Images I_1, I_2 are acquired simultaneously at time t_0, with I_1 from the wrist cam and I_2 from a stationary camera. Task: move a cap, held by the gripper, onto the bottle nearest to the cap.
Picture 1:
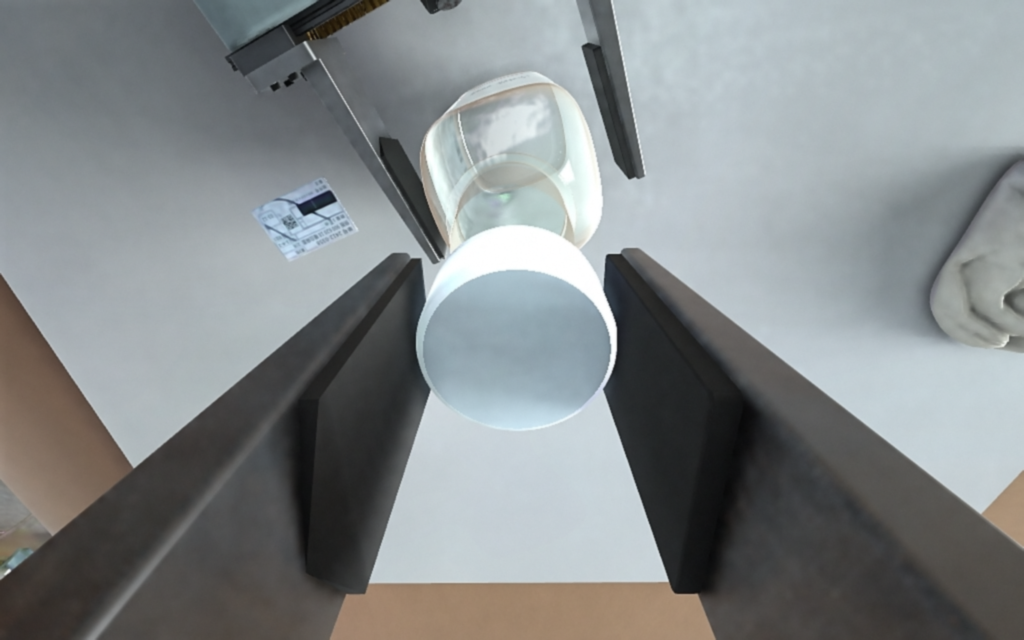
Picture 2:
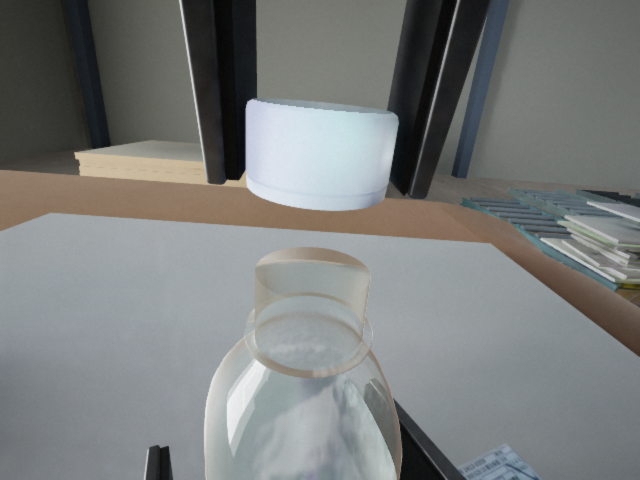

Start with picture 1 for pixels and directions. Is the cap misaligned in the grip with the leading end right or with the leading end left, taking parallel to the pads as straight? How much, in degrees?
0°
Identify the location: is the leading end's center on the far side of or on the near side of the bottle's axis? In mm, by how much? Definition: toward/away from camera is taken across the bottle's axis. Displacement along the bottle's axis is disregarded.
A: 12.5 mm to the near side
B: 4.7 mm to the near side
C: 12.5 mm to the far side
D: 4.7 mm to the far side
D
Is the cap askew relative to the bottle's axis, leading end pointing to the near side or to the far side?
Far side
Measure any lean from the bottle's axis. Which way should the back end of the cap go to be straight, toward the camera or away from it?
Away from the camera, by 4°.
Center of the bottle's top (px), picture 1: [512, 247]
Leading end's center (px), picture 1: [516, 307]
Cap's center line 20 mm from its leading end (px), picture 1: [516, 355]
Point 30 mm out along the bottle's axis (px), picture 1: [513, 304]
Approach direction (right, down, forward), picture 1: [-0.01, -0.53, 0.85]
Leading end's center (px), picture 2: [316, 186]
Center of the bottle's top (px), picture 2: [313, 269]
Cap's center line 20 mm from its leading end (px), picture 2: [323, 107]
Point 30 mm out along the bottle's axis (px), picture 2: [321, 163]
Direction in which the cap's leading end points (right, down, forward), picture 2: [-0.09, 0.90, 0.43]
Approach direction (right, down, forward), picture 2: [-0.07, 0.93, 0.37]
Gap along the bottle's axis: 23.1 mm
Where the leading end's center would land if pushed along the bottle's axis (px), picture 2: [311, 262]
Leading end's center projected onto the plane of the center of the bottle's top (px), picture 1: [514, 263]
